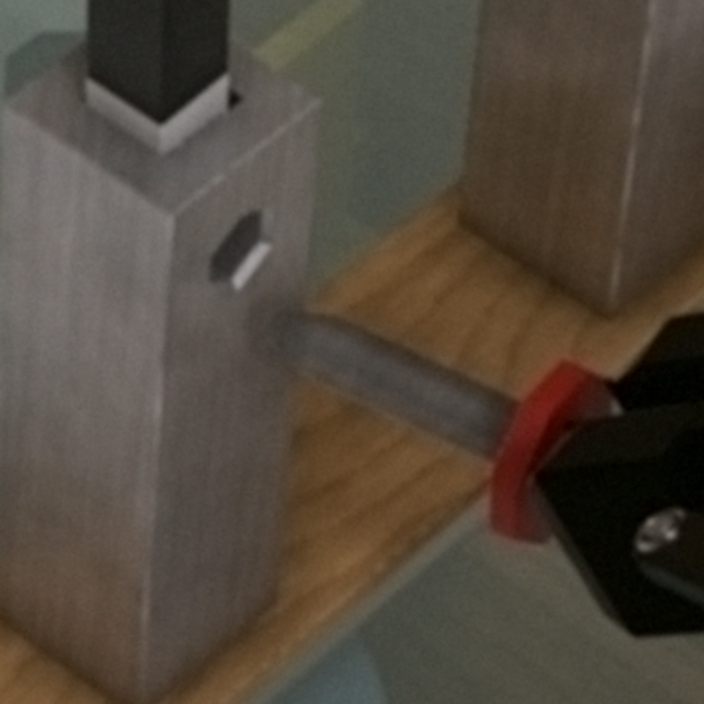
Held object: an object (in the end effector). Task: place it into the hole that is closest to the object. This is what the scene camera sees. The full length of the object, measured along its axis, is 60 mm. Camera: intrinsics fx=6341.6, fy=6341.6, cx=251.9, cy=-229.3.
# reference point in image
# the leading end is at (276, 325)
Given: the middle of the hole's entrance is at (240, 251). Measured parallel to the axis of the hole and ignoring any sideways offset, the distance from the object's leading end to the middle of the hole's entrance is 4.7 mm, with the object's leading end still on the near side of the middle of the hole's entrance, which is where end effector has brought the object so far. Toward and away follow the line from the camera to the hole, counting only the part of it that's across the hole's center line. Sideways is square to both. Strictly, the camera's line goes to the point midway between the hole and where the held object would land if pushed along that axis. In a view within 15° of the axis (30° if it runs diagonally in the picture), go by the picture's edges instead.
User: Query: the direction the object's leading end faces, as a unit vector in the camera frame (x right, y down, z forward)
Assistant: [-0.83, -0.35, 0.43]
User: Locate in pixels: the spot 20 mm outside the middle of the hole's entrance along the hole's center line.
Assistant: (414, 368)
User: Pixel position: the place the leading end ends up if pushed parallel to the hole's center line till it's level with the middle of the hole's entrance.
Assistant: (236, 298)
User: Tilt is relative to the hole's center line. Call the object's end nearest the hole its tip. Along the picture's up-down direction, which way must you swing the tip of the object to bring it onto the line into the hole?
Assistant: Upward
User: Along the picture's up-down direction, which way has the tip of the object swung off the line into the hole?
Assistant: Downward
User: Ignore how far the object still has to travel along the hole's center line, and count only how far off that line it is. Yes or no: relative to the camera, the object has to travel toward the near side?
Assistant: Yes
